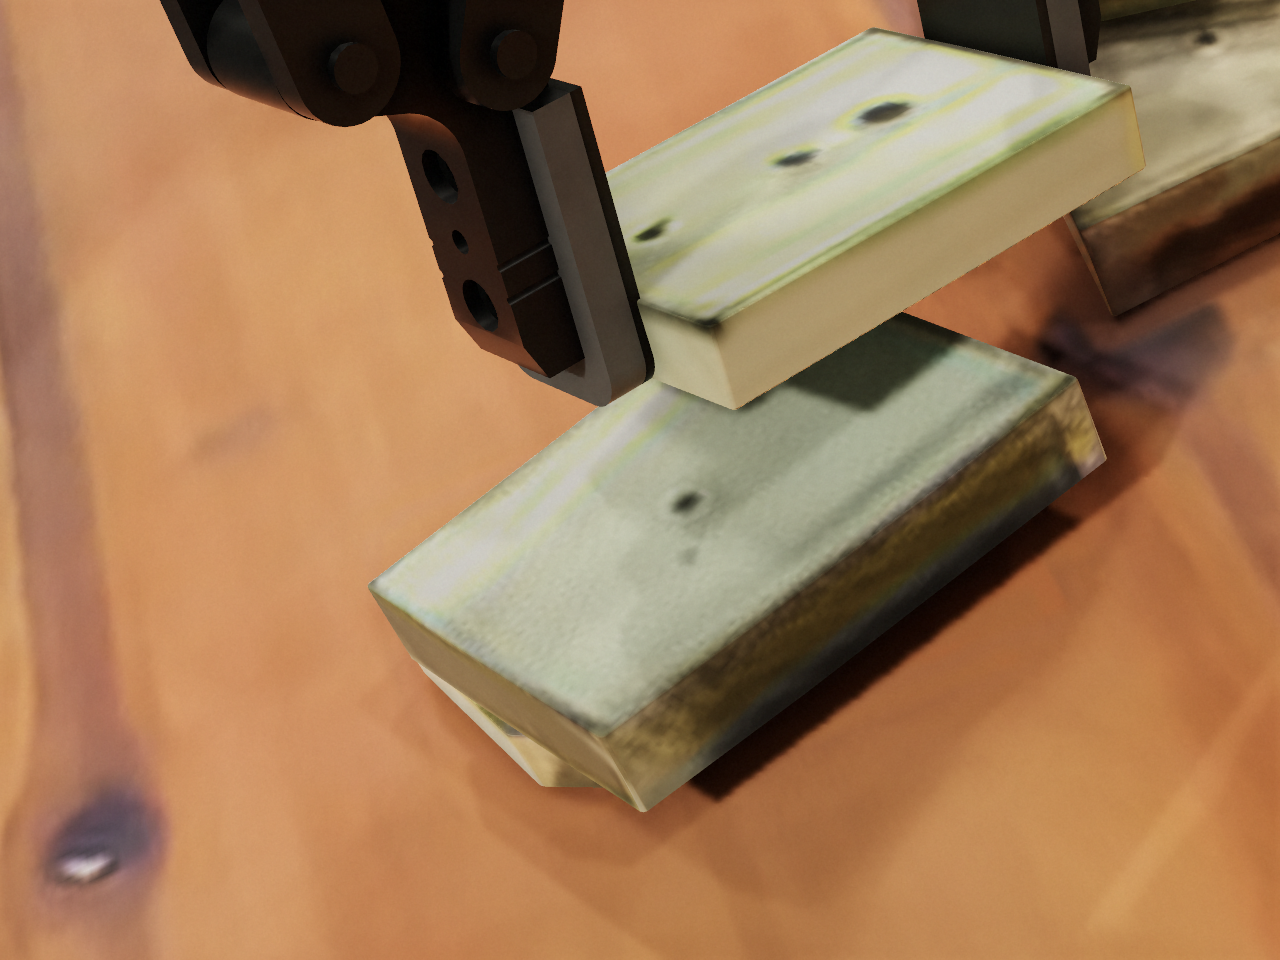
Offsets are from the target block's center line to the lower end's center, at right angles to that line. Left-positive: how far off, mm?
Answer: -23.8 mm
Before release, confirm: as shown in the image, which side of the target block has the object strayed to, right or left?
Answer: Right
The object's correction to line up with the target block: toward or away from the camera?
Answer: Toward
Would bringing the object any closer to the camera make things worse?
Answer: No
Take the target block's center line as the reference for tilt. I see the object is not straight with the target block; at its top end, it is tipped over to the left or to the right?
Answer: It is tipped to the right.
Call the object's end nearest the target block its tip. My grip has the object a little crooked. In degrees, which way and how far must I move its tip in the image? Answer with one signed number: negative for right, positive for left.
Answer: -8°
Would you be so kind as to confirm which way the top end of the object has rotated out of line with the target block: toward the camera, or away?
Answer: Away
